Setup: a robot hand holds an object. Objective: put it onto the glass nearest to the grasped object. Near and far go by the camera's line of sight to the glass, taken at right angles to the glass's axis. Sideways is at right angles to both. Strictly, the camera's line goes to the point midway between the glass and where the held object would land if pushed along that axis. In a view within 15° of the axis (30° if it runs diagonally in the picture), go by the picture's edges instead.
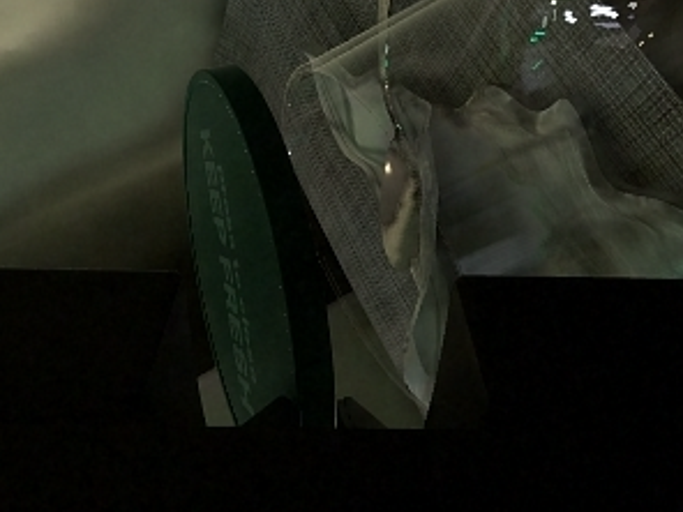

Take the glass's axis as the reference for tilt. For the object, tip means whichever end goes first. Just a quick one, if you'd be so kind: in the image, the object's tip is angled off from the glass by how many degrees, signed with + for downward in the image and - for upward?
+11°
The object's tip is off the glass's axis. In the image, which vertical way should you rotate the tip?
Up
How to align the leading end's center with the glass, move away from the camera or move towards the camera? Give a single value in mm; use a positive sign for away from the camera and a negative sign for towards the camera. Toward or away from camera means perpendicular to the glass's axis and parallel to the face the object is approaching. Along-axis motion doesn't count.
-31
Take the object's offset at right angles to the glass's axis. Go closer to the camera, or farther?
Closer.
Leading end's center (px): (257, 258)
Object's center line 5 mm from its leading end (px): (236, 264)
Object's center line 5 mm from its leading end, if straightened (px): (237, 269)
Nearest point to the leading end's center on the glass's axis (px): (302, 268)
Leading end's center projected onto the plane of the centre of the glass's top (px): (310, 232)
